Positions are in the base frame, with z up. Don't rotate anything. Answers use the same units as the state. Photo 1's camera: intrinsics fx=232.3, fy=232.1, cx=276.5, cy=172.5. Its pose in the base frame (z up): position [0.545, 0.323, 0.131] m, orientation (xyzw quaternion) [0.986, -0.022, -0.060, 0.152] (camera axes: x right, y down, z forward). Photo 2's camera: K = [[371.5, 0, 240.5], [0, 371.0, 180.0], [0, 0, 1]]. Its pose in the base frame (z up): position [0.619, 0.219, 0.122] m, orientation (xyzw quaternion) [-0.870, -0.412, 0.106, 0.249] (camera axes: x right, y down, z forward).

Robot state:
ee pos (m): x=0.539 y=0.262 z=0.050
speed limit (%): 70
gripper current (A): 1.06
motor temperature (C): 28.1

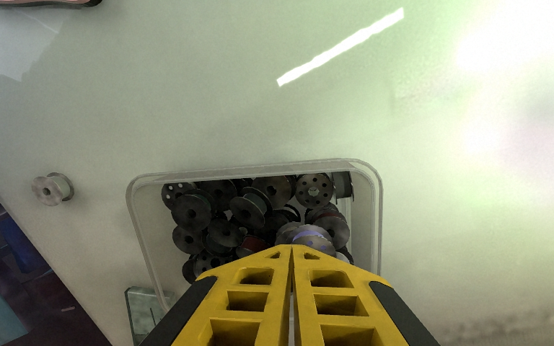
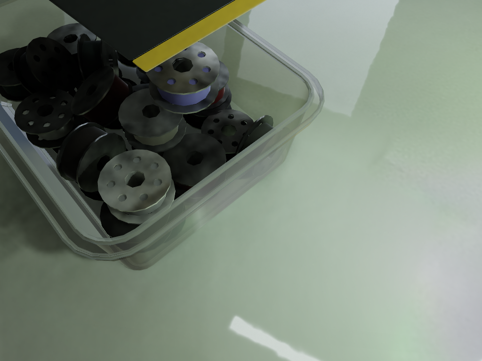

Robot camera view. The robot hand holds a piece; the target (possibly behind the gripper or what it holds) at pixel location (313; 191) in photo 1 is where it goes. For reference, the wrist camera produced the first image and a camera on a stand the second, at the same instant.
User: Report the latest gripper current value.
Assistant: 1.06 A
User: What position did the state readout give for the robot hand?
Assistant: x=0.539 y=0.262 z=0.050
